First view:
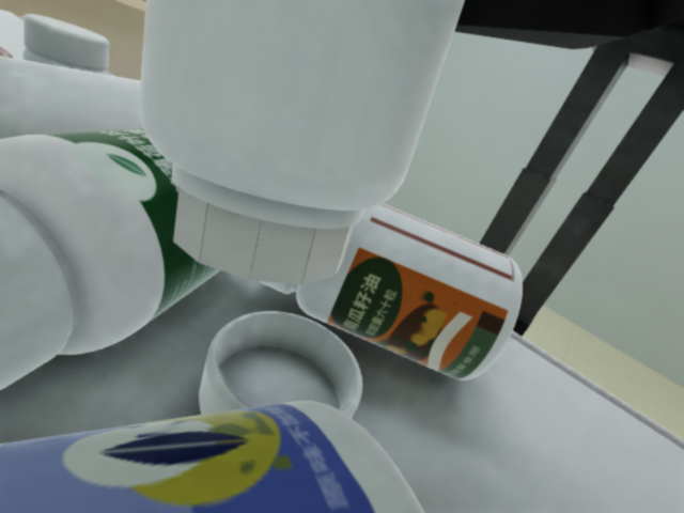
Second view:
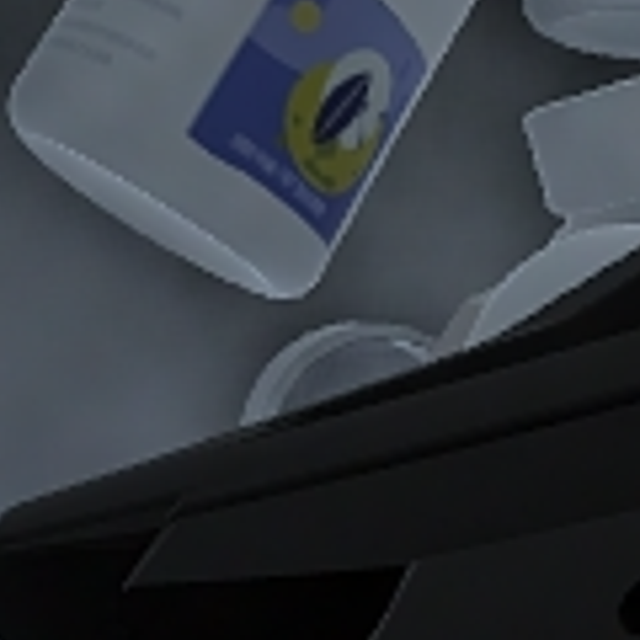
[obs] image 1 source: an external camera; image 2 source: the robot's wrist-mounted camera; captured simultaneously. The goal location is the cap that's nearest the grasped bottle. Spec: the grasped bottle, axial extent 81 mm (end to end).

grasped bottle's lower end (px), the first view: x=262, y=243
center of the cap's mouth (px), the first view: x=290, y=359
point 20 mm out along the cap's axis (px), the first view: x=315, y=297
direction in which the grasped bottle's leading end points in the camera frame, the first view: [-0.26, 0.90, 0.35]
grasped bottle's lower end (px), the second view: x=531, y=403
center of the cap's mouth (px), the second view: x=384, y=456
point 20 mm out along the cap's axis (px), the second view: x=432, y=474
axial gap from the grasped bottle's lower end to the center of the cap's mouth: 30.2 mm
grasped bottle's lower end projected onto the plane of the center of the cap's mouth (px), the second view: x=446, y=387
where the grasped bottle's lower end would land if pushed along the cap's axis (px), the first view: x=231, y=350
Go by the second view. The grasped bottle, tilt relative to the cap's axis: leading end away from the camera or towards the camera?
towards
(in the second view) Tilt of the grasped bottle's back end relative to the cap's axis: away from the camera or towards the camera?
away
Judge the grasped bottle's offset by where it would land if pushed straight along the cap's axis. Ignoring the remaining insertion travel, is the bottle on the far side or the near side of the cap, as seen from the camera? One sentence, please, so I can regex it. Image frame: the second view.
It is on the far side.
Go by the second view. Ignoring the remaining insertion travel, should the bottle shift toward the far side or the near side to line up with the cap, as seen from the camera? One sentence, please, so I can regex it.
It should shift toward the near side.
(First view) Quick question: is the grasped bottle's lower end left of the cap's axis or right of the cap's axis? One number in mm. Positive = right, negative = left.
-14.5
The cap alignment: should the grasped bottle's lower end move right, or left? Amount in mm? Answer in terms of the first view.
right, 14.5 mm
